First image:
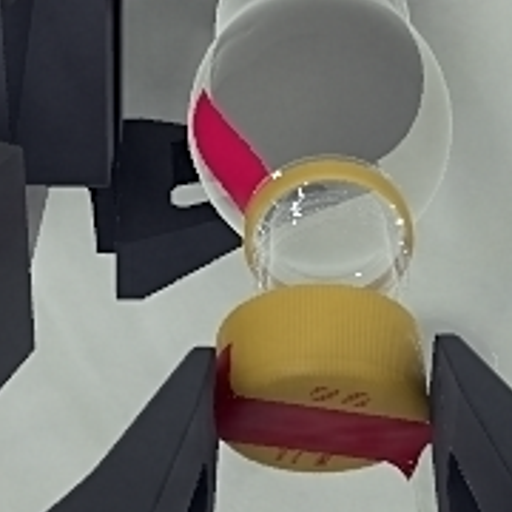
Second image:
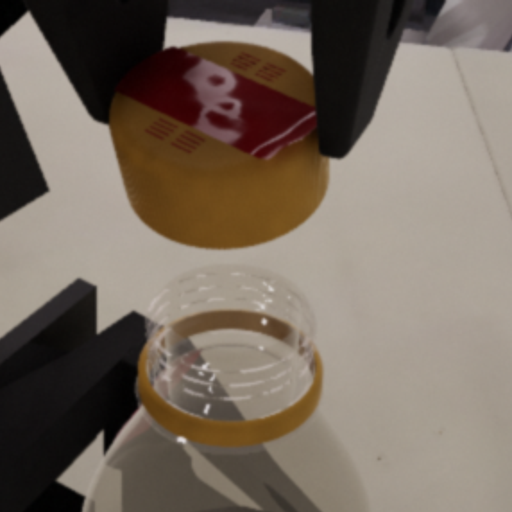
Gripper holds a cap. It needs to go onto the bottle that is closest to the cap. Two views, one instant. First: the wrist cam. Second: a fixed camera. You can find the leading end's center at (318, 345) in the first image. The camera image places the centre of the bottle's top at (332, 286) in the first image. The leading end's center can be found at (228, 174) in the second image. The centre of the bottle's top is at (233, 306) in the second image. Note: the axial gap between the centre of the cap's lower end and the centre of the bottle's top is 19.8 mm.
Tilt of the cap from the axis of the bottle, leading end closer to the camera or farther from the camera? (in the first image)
closer

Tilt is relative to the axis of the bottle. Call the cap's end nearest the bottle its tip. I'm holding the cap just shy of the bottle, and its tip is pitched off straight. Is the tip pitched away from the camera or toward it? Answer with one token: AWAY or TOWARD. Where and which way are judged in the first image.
TOWARD

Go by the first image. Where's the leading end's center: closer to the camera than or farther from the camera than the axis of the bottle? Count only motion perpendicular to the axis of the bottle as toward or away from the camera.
closer

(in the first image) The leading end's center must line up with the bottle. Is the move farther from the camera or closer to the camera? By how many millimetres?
4.9 mm farther

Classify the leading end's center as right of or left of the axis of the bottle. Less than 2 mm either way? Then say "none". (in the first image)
left

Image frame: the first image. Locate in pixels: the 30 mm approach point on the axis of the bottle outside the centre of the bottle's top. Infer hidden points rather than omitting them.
(341, 422)

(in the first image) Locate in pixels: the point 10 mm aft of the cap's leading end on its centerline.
(320, 409)

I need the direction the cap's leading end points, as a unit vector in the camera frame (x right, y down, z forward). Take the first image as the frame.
[0.00, -0.69, 0.72]

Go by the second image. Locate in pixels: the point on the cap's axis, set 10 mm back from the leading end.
(220, 118)

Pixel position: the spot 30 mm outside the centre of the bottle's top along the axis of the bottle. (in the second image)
(233, 124)

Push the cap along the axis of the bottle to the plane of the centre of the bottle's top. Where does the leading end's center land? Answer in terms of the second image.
(229, 285)

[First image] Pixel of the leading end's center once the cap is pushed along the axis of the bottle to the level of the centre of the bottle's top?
(315, 263)

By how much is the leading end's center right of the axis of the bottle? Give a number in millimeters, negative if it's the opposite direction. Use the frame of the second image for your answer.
-0.7

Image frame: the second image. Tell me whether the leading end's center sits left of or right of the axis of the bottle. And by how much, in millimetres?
0.7 mm left
